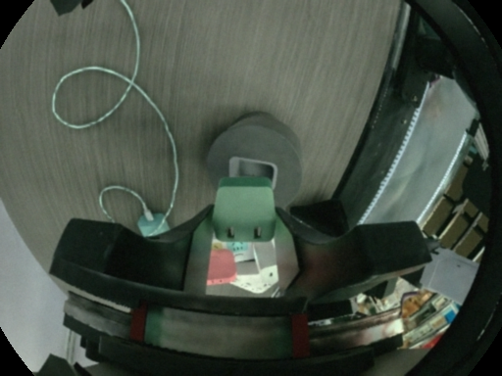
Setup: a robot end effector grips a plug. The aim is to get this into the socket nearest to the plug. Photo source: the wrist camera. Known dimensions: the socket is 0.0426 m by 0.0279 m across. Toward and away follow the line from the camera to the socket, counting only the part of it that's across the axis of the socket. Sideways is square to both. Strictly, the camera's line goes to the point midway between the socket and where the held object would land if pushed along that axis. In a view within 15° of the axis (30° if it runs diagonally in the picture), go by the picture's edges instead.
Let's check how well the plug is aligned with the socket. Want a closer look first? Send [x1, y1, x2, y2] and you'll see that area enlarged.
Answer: [160, 130, 310, 280]
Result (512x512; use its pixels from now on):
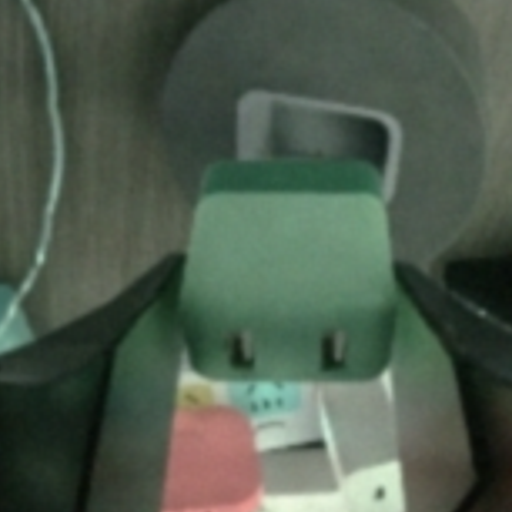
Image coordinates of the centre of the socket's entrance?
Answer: [315, 150]
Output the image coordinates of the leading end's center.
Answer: [293, 159]
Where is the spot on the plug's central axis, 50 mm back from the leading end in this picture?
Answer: [289, 307]
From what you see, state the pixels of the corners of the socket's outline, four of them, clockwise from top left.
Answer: [248, 95], [392, 121], [380, 204], [246, 177]
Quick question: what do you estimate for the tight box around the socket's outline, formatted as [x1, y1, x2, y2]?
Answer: [246, 95, 392, 204]
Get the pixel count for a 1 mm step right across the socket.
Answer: 3.4
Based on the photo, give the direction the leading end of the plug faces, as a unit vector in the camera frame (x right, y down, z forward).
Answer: [0.00, -0.64, 0.77]
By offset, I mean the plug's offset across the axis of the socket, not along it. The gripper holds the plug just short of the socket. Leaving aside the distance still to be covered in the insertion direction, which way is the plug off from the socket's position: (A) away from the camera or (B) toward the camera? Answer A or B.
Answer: B
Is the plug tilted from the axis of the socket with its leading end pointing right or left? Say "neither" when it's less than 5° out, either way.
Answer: Left
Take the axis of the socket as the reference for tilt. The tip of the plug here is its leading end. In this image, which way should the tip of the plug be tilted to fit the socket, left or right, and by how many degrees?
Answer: Right, 17 degrees
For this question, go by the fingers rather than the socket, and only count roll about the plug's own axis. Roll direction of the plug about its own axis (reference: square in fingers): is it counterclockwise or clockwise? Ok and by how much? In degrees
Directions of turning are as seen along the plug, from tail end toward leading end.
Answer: Counterclockwise, 1°
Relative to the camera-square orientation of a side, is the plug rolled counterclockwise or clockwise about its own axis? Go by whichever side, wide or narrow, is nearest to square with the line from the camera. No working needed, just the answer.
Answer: Counterclockwise
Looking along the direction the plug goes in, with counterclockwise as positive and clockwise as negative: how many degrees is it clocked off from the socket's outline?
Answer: 3°
